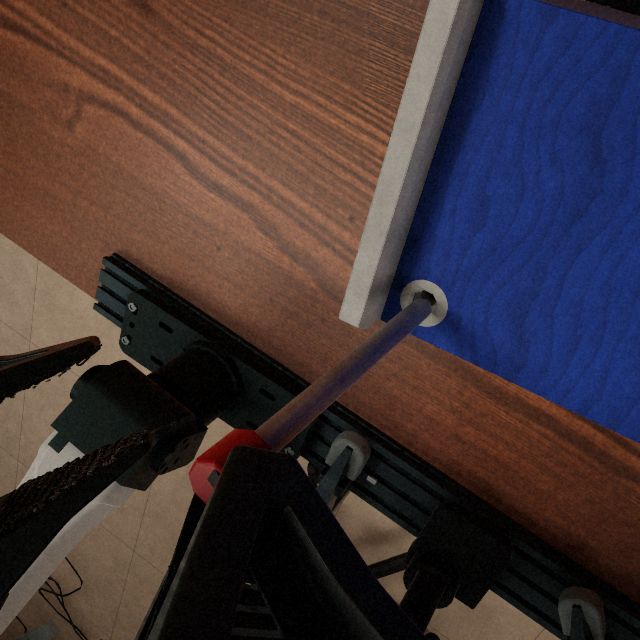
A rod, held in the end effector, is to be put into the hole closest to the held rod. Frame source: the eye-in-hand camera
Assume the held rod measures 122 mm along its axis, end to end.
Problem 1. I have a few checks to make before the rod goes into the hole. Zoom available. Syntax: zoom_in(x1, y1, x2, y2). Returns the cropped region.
zoom_in(390, 260, 490, 360)
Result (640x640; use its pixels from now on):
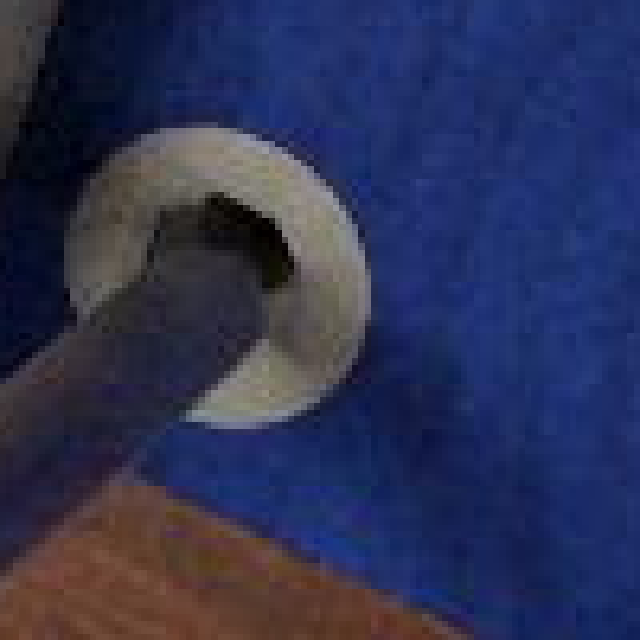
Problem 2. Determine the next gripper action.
Move the rod 2.2 mm to the left and 1.3 mm toward the bottom of the picture. Then guide it straight in.
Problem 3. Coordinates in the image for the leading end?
(235, 280)
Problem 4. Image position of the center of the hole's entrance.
(214, 278)
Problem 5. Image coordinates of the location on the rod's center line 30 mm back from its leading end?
(12, 471)
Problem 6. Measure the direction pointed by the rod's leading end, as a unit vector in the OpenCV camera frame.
[0.50, -0.34, 0.80]
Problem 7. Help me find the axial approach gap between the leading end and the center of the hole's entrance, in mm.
2.8 mm
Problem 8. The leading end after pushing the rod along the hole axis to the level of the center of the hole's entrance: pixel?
(253, 263)
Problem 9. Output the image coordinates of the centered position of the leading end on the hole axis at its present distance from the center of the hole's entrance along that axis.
(197, 295)
